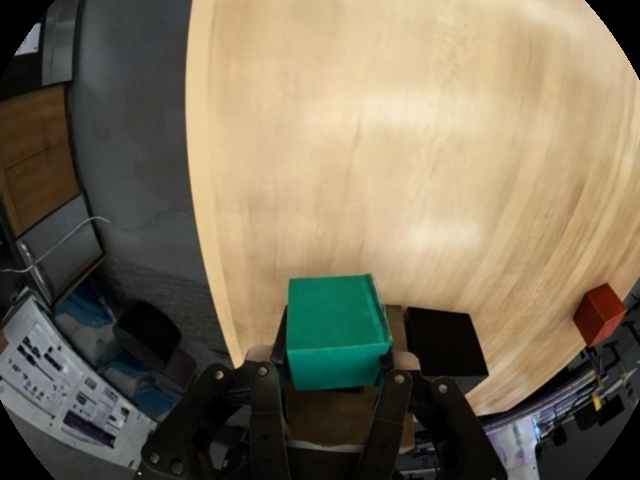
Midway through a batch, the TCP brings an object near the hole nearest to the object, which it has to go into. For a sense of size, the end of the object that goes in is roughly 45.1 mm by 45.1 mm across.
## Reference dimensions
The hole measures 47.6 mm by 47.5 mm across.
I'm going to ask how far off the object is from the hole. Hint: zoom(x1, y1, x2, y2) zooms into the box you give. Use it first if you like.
zoom(230, 260, 440, 470)
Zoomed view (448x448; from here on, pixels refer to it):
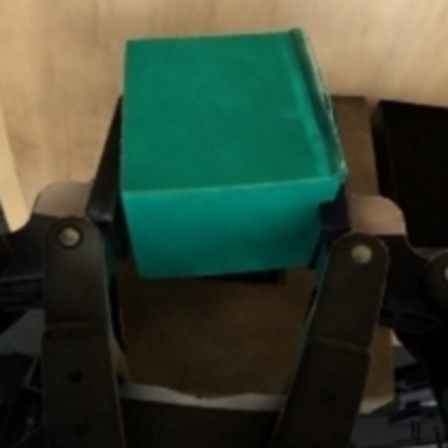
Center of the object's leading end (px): (218, 202)
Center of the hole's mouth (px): (217, 213)
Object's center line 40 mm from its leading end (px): (224, 113)
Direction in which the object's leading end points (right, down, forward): [0.00, 0.84, 0.54]
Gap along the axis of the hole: 20.9 mm
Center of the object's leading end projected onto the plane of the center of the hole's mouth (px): (215, 235)

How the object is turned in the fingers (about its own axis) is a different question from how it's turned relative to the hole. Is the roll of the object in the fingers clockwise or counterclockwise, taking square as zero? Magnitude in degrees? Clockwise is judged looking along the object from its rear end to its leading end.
Counterclockwise, 9 deg

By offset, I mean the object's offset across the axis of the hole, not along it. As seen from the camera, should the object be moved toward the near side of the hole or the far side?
far

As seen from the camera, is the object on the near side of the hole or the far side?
near

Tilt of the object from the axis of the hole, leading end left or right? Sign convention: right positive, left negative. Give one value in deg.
1

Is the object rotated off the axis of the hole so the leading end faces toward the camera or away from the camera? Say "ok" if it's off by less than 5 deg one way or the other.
ok

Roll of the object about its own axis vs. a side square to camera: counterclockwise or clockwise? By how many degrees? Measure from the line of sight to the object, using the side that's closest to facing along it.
Counterclockwise, 9 deg

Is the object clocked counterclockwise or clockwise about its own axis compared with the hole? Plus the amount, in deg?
Counterclockwise, 11 deg

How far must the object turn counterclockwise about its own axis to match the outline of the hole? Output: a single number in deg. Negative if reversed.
-11
